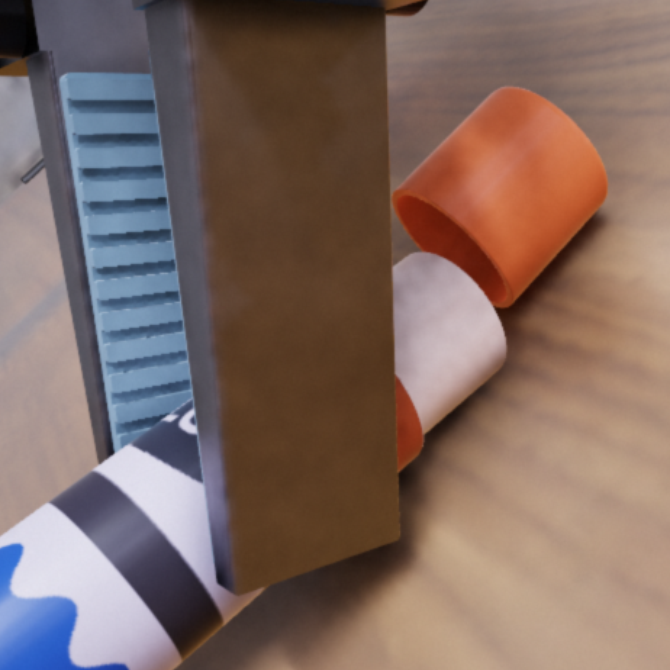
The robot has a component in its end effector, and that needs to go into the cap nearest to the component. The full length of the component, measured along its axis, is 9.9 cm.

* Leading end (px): (451, 314)
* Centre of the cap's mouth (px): (451, 250)
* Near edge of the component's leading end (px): (481, 289)
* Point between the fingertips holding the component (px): (241, 502)
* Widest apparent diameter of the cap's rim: 146 px
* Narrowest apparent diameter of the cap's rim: 43 px
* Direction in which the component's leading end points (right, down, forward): [0.67, -0.58, 0.45]
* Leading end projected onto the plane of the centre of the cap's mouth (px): (486, 277)
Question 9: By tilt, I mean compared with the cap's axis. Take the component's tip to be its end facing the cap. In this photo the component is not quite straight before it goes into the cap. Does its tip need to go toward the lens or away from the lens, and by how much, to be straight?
Toward the lens, 16°
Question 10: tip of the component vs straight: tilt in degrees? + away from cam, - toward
+16°
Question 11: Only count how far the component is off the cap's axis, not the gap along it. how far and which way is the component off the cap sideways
7.0 mm right
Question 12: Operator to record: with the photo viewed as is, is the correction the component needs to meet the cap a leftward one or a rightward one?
Leftward
